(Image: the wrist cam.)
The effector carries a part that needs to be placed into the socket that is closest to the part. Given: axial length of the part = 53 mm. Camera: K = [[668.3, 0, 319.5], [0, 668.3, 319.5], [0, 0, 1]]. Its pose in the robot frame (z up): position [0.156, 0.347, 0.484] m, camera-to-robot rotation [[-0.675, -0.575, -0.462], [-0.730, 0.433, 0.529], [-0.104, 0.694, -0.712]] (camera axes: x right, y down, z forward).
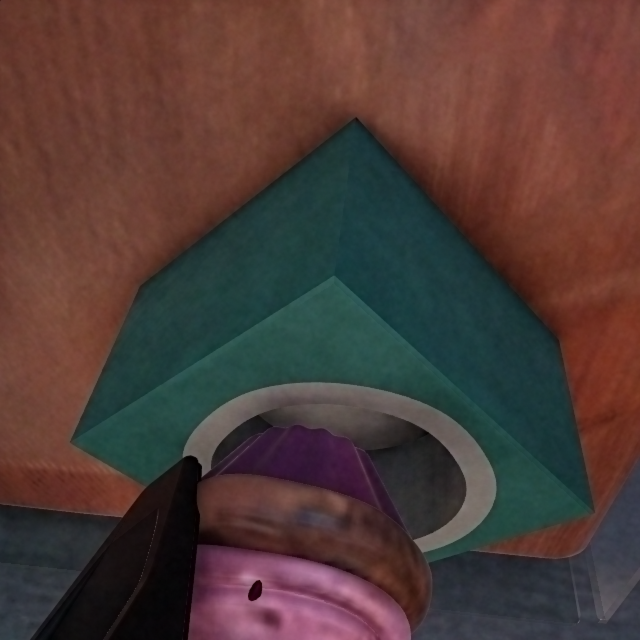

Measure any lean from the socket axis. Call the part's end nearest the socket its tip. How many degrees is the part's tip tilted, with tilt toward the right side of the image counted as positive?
3°

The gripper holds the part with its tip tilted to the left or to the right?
The tip is tilted to the right.

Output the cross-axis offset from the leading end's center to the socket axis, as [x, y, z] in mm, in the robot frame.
[-14.2, 5.2, 0.0]

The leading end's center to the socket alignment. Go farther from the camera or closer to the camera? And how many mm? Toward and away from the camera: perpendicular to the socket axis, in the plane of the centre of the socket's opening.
farther, 13.6 mm

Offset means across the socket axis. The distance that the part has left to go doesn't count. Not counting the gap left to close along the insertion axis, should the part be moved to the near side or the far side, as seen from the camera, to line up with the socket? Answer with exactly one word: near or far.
far

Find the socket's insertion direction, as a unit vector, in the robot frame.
[0.00, 0.00, -1.00]

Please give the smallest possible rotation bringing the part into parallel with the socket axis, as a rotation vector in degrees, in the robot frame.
[2, -2, 0]

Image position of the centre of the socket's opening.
[337, 485]

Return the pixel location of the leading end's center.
[309, 461]

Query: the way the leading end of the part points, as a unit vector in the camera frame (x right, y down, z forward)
[0.16, -0.69, 0.71]

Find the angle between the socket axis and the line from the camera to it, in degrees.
58 degrees

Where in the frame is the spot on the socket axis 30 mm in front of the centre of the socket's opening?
[324, 620]

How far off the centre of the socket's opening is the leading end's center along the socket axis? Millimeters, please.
3.7 mm

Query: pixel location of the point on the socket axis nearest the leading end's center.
[336, 499]

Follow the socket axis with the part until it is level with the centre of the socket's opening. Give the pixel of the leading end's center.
[311, 446]

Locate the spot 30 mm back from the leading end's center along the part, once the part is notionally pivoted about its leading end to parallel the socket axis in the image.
[289, 606]
